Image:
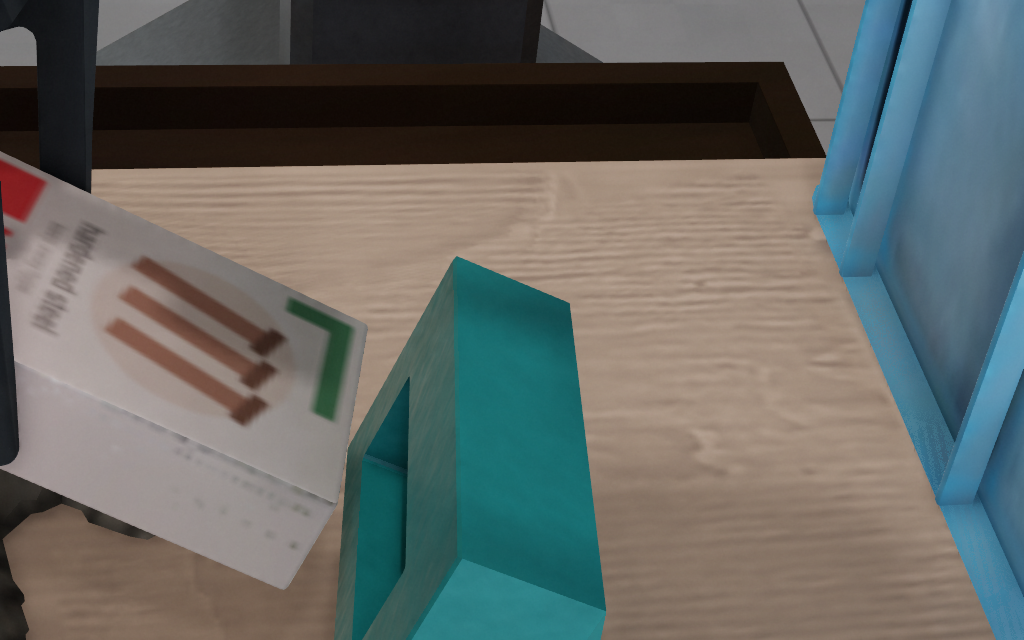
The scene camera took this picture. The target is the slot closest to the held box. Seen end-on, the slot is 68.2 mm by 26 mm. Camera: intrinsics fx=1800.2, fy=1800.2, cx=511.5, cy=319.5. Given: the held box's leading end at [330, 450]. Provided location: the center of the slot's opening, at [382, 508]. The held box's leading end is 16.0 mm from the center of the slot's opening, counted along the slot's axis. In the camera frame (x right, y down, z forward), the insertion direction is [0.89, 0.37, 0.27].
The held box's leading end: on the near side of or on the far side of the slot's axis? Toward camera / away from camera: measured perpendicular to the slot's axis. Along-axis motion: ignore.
Near side
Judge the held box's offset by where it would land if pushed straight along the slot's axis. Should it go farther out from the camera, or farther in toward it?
Farther out from the camera, 4.7 mm.
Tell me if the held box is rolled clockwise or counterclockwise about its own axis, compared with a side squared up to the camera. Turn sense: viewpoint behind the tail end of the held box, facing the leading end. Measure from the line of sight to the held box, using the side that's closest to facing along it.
Clockwise
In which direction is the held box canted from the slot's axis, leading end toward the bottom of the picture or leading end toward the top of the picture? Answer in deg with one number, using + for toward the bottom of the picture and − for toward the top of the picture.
+3
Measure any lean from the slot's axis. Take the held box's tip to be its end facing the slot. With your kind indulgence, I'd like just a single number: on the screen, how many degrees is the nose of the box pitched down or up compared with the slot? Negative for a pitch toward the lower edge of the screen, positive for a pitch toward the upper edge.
-3°
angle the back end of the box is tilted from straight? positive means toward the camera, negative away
-2°
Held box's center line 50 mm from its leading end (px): [108, 354]
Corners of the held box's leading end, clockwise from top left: [370, 323], [339, 504], [285, 594], [323, 405]
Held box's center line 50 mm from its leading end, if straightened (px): [103, 365]
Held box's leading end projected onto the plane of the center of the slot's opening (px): [399, 476]
